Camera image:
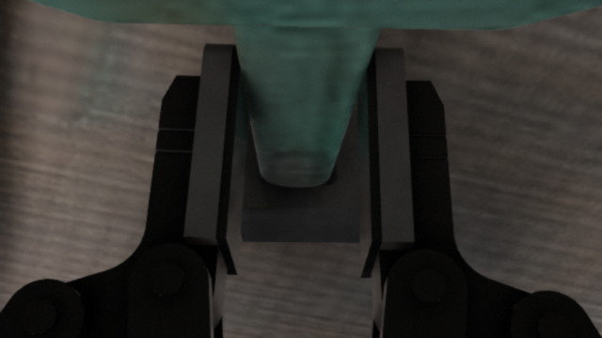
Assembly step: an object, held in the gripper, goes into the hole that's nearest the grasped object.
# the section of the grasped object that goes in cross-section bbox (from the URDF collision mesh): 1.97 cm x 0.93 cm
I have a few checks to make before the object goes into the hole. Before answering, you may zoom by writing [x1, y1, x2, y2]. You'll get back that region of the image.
[210, 0, 440, 230]
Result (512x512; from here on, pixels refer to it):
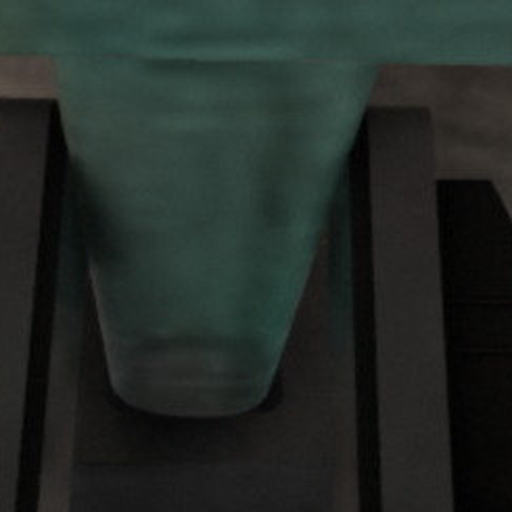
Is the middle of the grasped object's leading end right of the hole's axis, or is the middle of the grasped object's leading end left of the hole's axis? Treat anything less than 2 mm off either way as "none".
none
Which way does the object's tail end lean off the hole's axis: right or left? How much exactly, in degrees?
0.8 deg right
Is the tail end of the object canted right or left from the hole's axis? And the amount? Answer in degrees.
0.8 deg right
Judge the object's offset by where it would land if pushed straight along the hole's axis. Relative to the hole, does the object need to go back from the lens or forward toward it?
Back from the lens, 1.7 mm.
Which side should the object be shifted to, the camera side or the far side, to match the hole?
The far side, 1.7 mm.
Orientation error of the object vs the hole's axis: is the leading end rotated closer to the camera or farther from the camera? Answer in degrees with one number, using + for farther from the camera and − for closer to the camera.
-0.1
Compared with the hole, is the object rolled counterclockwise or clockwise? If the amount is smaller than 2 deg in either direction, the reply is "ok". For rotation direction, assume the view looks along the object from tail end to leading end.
ok
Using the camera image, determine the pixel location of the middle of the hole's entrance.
[194, 370]
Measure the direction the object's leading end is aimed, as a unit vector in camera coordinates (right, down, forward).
[-0.03, 0.34, 0.94]
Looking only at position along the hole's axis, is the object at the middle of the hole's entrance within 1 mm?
Yes
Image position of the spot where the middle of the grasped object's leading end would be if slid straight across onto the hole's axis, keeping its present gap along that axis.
[194, 369]
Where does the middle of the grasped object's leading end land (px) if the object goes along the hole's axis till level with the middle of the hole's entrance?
[191, 383]
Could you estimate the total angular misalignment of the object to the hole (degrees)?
0.8
